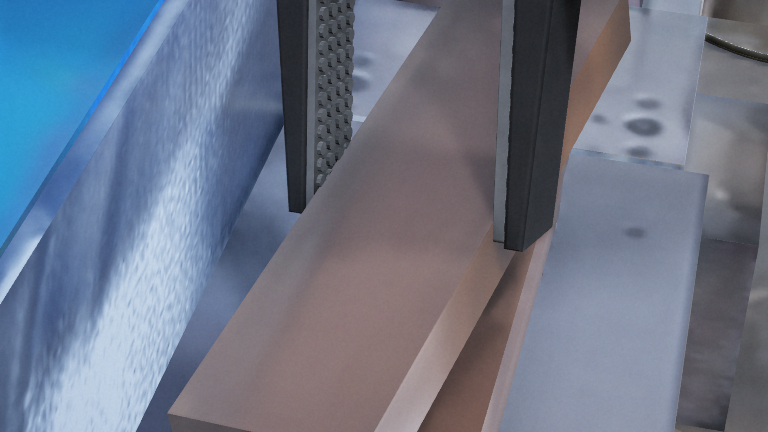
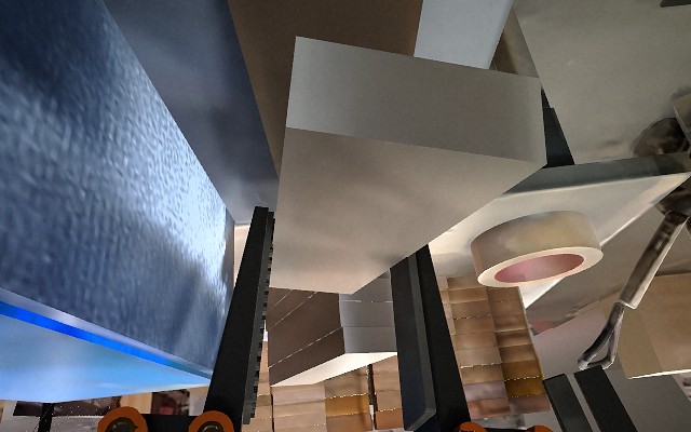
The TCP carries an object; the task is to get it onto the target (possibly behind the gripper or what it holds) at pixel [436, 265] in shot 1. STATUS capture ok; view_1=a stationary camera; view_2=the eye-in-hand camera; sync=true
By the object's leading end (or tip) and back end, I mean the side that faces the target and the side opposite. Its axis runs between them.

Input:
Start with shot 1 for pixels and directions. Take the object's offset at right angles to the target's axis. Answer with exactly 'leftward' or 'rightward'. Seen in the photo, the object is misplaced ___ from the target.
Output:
leftward
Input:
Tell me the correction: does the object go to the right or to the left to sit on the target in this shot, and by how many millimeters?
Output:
To the right, 2.2 millimeters
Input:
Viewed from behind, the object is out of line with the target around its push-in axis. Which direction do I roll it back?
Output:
Counterclockwise
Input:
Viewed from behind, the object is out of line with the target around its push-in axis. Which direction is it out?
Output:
Clockwise
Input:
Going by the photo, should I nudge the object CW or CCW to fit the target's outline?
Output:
Nudge it 11° CCW.
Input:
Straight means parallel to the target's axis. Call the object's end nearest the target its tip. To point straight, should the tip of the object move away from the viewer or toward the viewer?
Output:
toward
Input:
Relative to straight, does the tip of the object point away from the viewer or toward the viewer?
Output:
away
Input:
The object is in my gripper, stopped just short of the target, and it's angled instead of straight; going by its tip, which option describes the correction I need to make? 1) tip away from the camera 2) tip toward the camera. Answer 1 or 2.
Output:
2
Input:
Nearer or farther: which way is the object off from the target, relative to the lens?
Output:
Nearer
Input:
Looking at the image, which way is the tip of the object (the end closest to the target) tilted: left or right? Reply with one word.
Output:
right
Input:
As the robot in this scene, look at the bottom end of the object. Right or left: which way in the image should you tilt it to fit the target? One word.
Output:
left
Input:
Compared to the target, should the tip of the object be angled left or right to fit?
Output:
Left.
